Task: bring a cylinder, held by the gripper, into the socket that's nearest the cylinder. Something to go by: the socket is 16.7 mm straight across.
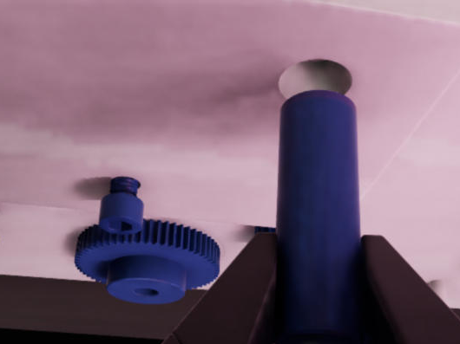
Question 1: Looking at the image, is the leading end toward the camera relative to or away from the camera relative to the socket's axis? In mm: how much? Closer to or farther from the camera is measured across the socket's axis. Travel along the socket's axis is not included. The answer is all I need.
Toward, 8.5 mm
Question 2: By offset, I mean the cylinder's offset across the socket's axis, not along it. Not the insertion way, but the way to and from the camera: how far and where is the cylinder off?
8.5 mm too close to the camera
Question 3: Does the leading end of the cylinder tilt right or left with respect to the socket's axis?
Right
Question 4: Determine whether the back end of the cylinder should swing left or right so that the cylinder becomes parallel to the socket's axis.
Right
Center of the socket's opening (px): (315, 83)
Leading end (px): (318, 111)
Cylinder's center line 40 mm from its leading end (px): (318, 292)
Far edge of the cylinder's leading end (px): (319, 132)
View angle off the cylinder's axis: 54°
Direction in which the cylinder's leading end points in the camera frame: [0.05, -0.90, 0.44]
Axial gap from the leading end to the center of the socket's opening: 14.0 mm
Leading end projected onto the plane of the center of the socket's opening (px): (315, 59)
